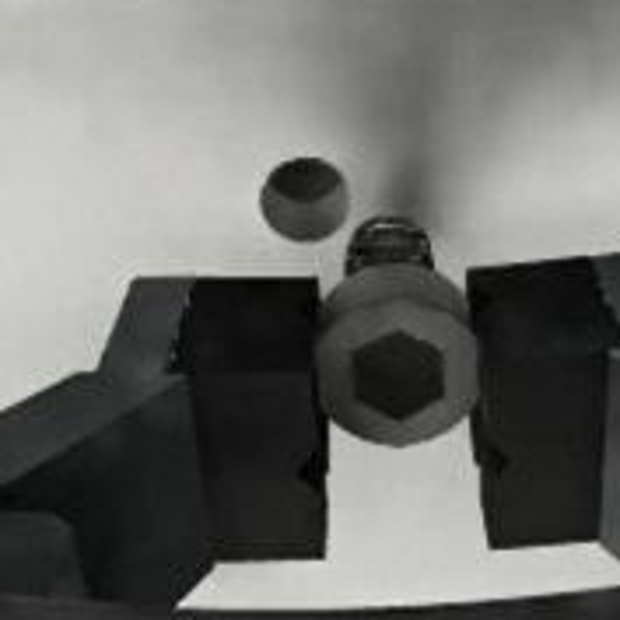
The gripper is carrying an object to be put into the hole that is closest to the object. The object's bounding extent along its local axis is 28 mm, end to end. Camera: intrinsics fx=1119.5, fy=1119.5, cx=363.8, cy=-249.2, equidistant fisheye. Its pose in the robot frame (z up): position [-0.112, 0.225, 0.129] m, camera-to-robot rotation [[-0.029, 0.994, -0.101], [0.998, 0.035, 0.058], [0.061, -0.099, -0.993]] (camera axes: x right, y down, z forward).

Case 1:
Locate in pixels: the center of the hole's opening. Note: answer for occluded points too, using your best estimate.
(306, 200)
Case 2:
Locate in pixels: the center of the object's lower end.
(388, 252)
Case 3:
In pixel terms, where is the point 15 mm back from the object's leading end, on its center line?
(392, 309)
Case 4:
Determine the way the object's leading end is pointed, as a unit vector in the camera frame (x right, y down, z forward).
[-0.01, 0.11, 0.99]
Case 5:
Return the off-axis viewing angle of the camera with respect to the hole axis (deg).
17.3
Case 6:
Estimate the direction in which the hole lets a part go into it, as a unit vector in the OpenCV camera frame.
[-0.06, 0.10, 0.99]
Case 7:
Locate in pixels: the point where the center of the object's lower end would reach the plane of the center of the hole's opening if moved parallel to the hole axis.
(384, 238)
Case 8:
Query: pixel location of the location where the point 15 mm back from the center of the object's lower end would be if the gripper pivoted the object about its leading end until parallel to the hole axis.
(402, 310)
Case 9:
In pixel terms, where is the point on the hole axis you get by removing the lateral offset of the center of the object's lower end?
(306, 213)
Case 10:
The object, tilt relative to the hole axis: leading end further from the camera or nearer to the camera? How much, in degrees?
0.9° further
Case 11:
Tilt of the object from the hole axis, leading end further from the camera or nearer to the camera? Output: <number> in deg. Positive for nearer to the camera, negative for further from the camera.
-0.9
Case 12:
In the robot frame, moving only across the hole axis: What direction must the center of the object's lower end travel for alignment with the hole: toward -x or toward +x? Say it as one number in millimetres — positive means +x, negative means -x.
-4.0
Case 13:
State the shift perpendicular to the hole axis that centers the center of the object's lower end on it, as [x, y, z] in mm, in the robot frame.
[-4.0, -8.0, 0.0]
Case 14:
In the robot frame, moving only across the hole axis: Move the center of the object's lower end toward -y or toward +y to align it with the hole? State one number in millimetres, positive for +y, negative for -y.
-8.0
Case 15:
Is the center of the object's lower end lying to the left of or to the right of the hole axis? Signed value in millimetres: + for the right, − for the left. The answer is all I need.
7.2
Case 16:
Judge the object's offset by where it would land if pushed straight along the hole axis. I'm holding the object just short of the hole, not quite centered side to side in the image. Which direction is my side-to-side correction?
Leftward.
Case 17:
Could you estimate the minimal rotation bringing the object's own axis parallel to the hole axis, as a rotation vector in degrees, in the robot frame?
[-3, 0, 0]
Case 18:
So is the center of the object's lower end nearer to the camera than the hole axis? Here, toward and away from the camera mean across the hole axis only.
no
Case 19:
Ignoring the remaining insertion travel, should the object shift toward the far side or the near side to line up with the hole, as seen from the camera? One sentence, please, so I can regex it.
It should shift toward the near side.
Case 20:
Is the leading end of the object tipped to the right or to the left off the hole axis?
right
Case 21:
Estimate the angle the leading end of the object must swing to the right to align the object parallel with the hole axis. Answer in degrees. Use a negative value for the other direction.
-3.1
